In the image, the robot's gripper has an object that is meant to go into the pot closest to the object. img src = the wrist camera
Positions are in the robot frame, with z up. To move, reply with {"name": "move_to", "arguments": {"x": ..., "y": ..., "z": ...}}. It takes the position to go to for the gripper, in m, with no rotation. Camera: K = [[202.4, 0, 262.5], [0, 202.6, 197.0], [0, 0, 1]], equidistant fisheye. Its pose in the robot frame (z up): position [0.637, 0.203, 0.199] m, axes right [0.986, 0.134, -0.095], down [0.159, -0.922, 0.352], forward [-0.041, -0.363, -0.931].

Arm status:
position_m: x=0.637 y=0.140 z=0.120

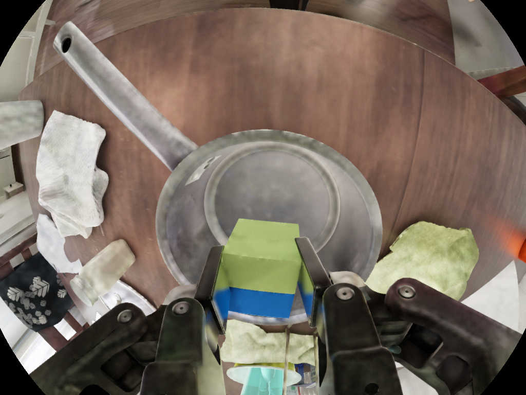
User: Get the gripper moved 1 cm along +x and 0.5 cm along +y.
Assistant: {"name": "move_to", "arguments": {"x": 0.647, "y": 0.145, "z": 0.120}}
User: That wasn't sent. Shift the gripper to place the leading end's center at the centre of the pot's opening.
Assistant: {"name": "move_to", "arguments": {"x": 0.637, "y": 0.129, "z": 0.113}}
